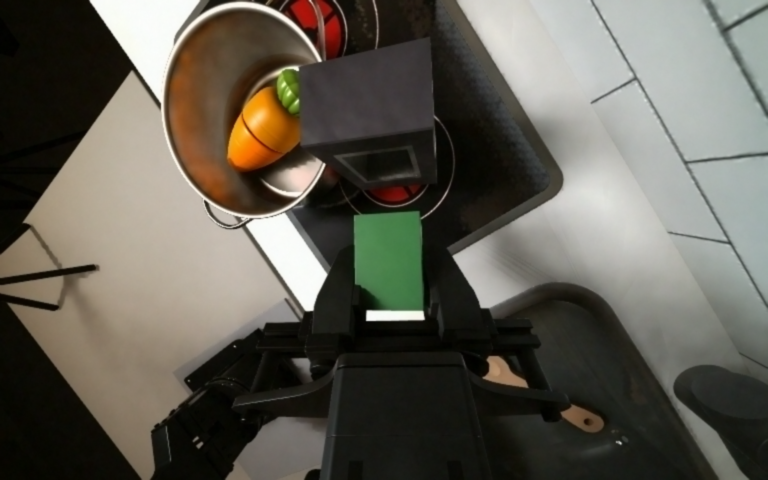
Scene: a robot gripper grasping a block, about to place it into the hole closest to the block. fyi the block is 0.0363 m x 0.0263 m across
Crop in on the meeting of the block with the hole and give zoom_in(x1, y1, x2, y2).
zoom_in(270, 140, 540, 410)
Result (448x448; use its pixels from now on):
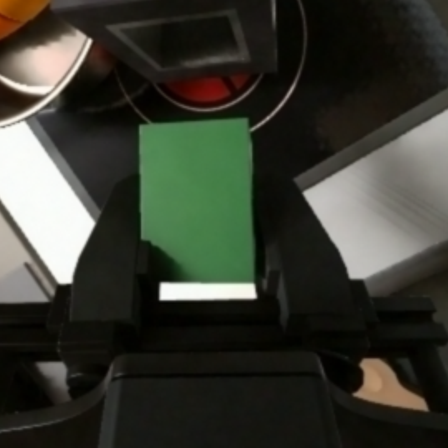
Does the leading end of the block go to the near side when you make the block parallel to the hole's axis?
yes
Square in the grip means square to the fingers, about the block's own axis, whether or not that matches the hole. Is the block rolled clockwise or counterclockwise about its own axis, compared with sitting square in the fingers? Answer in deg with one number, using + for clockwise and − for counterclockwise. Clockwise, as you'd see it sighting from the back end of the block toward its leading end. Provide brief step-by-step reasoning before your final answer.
Across its leading end, its midline runs from (158, 137) to (250, 132)
Square in the fingers, that would run from (156, 136) to (249, 133)
So it's rolled about 8° counterclockwise
So: -8
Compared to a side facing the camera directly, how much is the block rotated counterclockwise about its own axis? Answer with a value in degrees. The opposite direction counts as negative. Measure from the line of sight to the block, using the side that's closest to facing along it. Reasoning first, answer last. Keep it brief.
Across its leading end, its midline runs from (158, 137) to (250, 132)
Square to the camera, that would run from (156, 136) to (249, 133)
So it's rolled about 8° counterclockwise
So: 8
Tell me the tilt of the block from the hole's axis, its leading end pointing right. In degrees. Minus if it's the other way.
1
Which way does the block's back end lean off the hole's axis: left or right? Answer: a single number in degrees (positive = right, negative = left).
-1
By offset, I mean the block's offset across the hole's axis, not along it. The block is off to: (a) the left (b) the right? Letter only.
b
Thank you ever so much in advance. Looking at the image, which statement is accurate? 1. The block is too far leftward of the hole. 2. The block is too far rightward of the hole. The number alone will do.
2
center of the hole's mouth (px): (188, 46)
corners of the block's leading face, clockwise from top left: (139, 124), (248, 117), (251, 142), (171, 146)
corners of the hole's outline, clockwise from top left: (118, 29), (227, 15), (243, 60), (162, 68)
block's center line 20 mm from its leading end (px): (205, 205)
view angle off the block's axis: 79 deg
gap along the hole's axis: 25.5 mm
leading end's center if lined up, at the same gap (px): (192, 135)
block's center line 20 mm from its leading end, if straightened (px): (205, 205)
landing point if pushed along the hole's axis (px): (199, 45)
